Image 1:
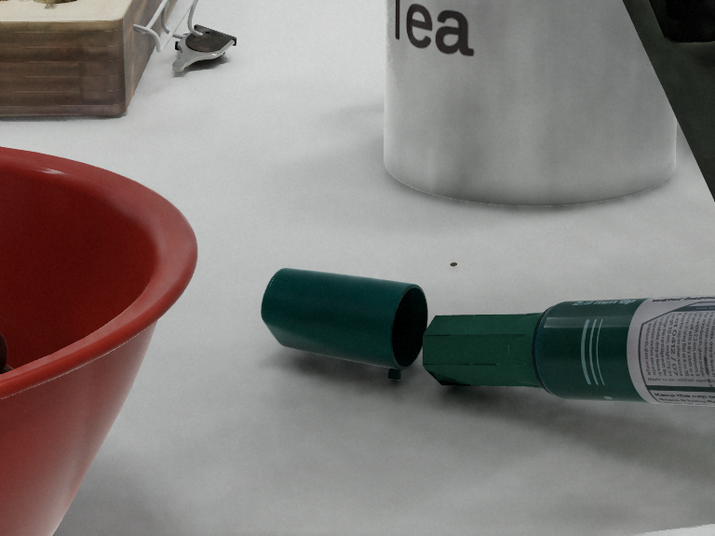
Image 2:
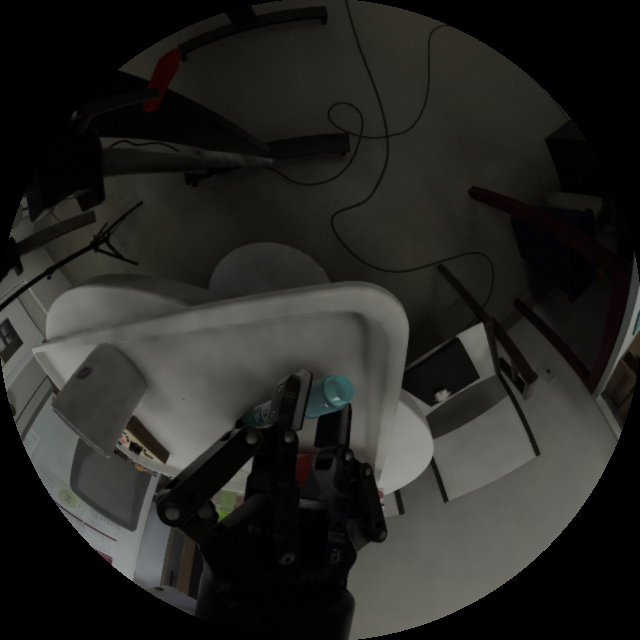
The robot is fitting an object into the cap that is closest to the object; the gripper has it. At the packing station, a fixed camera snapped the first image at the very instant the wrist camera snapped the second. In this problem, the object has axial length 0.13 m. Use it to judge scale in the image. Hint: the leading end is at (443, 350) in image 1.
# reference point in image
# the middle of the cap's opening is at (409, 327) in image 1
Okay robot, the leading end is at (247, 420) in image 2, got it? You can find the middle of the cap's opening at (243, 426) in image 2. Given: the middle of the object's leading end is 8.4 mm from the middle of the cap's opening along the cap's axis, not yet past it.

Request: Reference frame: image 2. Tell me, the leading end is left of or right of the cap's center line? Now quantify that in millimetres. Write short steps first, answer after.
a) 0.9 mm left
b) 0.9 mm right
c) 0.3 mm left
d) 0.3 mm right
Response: Leading end at (247, 420), cap at (243, 426)
Gap along the axis ≈ 8.4 mm
Pushed straight in, it lands at (245, 423)
Its miss has a component of 0.9 px right
Scale that way ≈ 0.98 px/mm
Offset = 0.9 / 0.98 = 0.9 mm
Answer: b
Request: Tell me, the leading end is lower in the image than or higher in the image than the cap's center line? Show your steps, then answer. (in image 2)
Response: Leading end at (247, 420), cap at (243, 426)
Gap along the axis ≈ 8.4 mm
Pushed straight in, it lands at (245, 423)
Its miss has a component of 3.0 px up in the image
Scale that way ≈ 0.85 px/mm
Offset = 3.0 / 0.85 = 3.5 mm
Answer: Higher
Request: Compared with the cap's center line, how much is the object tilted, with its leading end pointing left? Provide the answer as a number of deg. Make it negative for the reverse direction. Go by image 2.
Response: +9
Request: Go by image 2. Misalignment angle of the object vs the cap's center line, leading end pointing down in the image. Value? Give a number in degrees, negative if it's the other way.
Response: -13
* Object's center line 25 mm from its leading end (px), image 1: (542, 350)
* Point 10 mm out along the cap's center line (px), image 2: (246, 422)
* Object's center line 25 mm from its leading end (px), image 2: (258, 417)
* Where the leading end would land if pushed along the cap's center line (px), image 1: (407, 344)
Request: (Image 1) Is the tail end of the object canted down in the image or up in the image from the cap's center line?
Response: Up
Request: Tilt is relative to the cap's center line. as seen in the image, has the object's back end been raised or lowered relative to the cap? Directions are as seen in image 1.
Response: it's been raised.
